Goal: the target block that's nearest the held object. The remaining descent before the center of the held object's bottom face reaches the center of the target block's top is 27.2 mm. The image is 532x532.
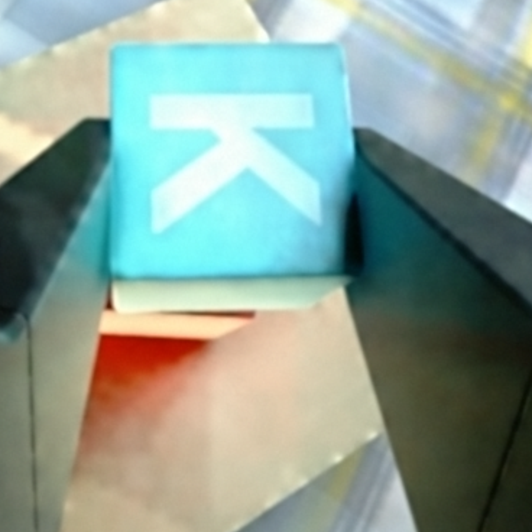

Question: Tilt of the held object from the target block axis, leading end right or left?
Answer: right
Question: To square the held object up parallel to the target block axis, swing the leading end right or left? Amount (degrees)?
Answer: left, 9°
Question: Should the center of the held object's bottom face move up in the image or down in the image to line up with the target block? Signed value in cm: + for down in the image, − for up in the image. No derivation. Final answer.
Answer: -0.33
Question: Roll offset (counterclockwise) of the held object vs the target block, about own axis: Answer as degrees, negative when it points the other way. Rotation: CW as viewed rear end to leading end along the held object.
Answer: 3
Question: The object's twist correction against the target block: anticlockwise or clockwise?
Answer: The twist correction is clockwise.
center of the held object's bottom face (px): (209, 213)
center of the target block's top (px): (179, 233)
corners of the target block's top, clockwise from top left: (102, 148), (257, 162), (259, 319), (93, 311)
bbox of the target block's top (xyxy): [93, 148, 259, 319]
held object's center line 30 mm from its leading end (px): (233, 154)
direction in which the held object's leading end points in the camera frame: [-0.06, 0.31, 0.95]
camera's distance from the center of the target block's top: 15.8 cm
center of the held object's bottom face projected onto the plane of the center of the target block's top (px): (172, 250)
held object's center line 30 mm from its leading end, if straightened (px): (271, 150)
